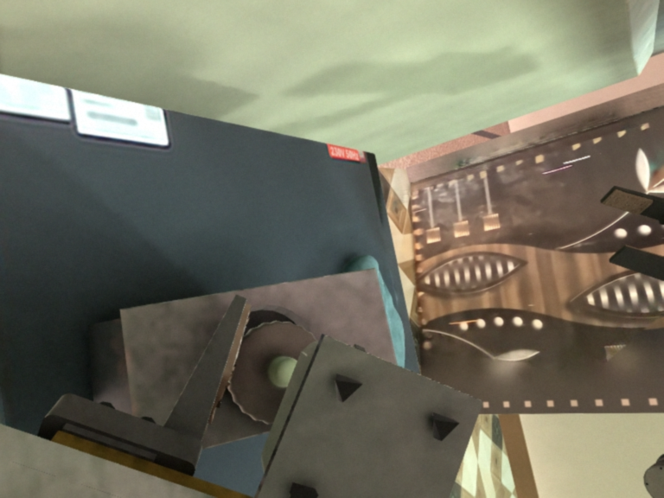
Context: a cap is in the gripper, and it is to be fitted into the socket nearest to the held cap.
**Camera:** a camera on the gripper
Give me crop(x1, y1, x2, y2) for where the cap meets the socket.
crop(150, 220, 420, 490)
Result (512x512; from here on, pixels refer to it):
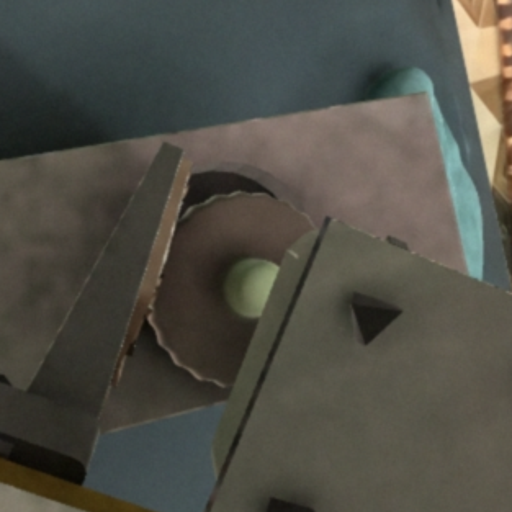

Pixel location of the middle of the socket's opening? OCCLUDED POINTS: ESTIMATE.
[226, 253]

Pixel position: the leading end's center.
[238, 286]

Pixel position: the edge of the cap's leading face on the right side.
[328, 287]

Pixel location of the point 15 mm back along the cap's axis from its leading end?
[253, 287]

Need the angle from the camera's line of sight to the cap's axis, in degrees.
10

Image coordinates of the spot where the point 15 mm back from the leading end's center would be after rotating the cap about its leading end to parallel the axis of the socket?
[252, 286]

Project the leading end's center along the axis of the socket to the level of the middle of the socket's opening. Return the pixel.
[235, 287]

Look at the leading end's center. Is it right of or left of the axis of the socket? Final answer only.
right

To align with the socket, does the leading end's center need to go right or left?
left

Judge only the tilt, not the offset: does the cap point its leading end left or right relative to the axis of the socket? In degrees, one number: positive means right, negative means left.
0

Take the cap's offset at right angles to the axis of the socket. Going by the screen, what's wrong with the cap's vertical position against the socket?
It's low

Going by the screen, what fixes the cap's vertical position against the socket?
Bring it higher

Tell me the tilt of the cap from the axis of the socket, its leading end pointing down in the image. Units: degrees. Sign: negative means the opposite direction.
-1
